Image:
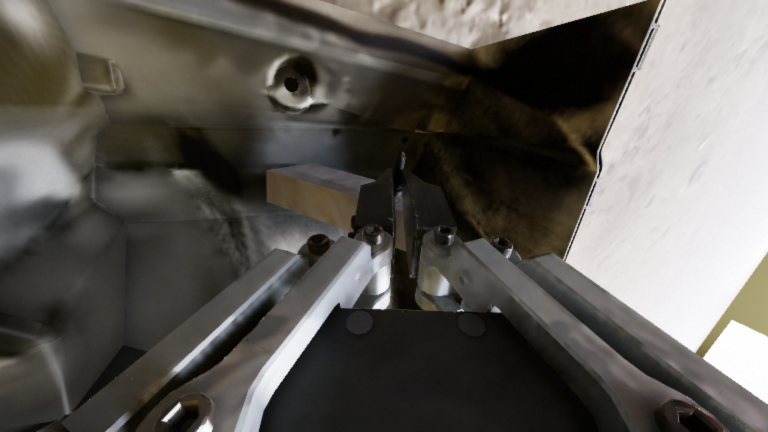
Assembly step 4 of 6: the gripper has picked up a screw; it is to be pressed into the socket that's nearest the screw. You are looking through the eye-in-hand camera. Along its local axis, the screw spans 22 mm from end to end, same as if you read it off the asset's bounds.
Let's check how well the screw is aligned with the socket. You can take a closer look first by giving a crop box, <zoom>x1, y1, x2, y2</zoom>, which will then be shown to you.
<zoom>340, 130, 440, 230</zoom>
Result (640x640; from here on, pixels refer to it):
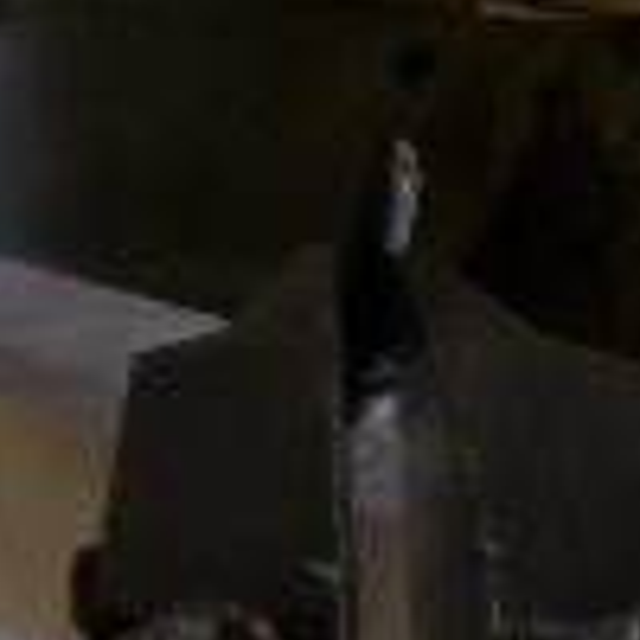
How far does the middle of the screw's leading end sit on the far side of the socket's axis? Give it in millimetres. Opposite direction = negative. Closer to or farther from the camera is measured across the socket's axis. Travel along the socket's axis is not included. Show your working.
Leading end at (347, 407), socket at (315, 439)
Gap along the axis ≈ 5.1 mm
Pushed straight in, it lands at (336, 467)
Its miss has a component of 23.7 px towards the camera
Scale that way ≈ 3.78 px/mm
Offset = 23.7 / 3.78 = 6.3 mm
So: -6.3
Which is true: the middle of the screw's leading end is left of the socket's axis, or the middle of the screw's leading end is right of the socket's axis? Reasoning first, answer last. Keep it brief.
Leading end at (347, 407), socket at (315, 439)
Gap along the axis ≈ 5.1 mm
Pushed straight in, it lands at (336, 467)
Its miss has a component of 25.4 px right
Scale that way ≈ 12.22 px/mm
Offset = 25.4 / 12.22 = 2.1 mm
So: Right
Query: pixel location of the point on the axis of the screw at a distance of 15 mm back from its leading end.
(380, 227)
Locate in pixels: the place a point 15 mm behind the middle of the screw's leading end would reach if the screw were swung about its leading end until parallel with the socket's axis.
(380, 219)
